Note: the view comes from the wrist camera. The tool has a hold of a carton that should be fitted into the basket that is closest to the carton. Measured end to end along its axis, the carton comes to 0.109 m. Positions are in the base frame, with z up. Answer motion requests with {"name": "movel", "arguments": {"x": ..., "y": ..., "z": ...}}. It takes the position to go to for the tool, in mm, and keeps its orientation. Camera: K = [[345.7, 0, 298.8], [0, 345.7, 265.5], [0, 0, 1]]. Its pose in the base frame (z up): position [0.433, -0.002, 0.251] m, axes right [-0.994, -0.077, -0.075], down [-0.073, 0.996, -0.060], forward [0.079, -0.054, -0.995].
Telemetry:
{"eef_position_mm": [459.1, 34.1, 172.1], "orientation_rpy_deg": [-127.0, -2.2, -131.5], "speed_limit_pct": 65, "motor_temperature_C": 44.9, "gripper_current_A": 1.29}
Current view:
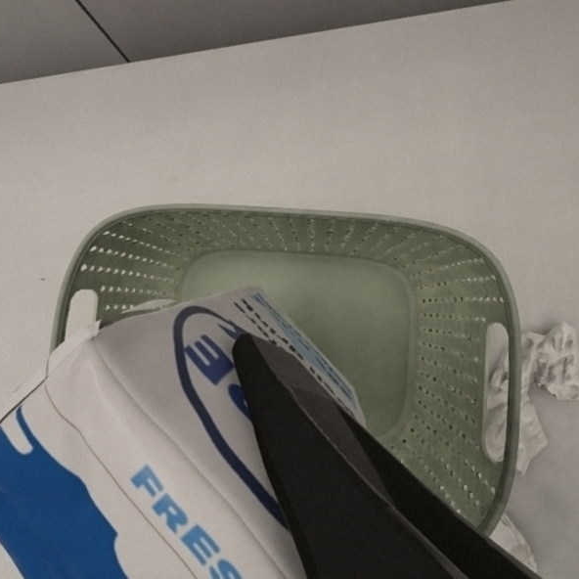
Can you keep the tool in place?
{"name": "movel", "arguments": {"x": 459.1, "y": 34.1, "z": 172.1}}
